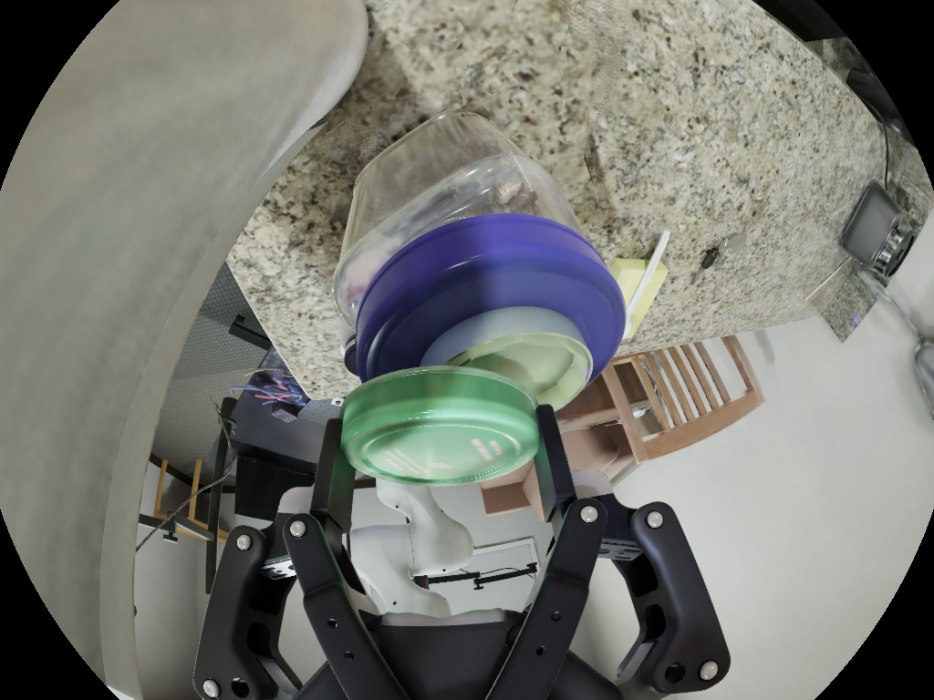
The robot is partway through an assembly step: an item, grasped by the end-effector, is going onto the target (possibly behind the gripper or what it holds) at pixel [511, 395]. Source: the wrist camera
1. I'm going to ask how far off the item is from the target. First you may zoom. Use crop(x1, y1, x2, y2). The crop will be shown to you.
crop(220, 120, 770, 670)
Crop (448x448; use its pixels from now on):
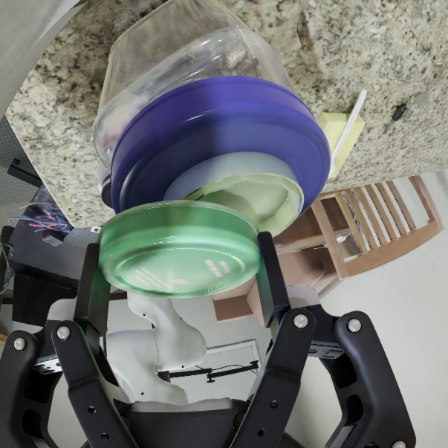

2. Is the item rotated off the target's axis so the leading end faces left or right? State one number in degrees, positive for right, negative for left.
6

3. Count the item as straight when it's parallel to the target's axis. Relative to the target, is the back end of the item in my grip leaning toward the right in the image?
No

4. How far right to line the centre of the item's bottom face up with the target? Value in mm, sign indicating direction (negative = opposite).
28

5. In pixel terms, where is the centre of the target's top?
(237, 224)

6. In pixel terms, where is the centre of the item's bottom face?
(179, 246)

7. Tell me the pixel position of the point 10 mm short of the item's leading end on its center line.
(180, 267)

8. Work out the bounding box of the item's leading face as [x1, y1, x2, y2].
[97, 198, 259, 275]

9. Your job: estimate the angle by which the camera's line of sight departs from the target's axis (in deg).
61°

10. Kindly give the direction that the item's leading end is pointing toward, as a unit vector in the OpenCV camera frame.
[-0.07, -0.78, 0.62]

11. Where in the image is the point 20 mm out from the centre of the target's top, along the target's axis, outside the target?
(248, 263)

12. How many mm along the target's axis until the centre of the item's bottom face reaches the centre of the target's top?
6 mm

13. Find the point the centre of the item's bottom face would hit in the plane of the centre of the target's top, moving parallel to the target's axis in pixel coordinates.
(177, 235)

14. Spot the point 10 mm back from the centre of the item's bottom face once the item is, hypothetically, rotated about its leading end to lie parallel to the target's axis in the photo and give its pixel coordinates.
(182, 267)
